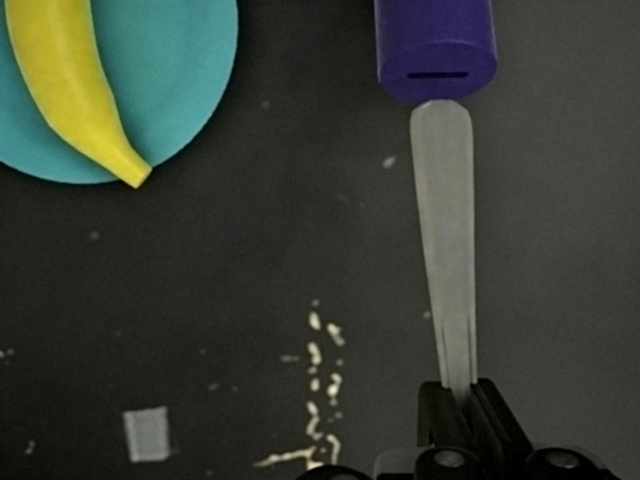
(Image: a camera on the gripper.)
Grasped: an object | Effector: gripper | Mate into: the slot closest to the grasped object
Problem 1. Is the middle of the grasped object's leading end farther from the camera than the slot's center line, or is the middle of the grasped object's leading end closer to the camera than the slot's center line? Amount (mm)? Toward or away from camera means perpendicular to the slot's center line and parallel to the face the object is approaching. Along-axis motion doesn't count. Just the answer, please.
Closer, 1 mm

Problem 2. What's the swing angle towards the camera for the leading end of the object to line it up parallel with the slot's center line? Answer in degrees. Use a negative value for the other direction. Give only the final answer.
1

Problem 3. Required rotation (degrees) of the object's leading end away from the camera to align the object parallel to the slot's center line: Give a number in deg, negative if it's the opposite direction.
-1

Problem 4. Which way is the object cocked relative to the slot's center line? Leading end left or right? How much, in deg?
Right, 1°

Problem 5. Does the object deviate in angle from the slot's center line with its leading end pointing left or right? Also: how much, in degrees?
Right, 1°
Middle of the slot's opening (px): [437, 75]
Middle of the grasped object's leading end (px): [439, 101]
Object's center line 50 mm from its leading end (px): [451, 286]
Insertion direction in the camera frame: [-0.02, -0.95, 0.31]
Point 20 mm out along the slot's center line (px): [442, 143]
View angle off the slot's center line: 60°
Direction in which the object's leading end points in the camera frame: [0.00, -0.95, 0.31]
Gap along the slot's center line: 8 mm
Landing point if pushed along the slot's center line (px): [437, 74]
